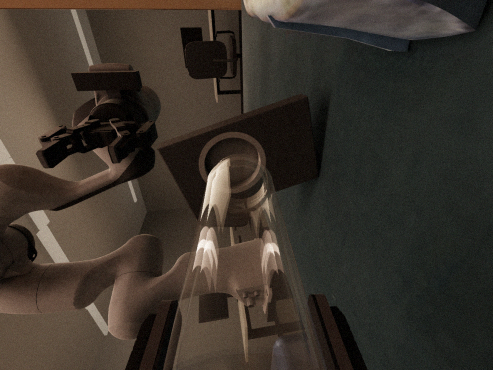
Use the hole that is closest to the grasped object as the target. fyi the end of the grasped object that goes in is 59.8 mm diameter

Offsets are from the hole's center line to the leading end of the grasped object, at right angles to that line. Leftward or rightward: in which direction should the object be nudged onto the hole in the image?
Leftward

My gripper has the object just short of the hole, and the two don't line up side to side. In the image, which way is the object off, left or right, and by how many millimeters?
Right, 3.2 mm

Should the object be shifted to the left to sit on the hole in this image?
Yes

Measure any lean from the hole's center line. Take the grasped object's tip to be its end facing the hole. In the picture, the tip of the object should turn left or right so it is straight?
left

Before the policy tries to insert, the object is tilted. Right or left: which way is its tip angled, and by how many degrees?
Right, 6 degrees

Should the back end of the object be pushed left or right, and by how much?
Right, 6°

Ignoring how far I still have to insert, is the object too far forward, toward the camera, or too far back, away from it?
It's too far back.

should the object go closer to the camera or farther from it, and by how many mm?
closer to the camera, 15.3 mm

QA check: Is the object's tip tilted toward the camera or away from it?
The tip is tilted 3° away from the camera.
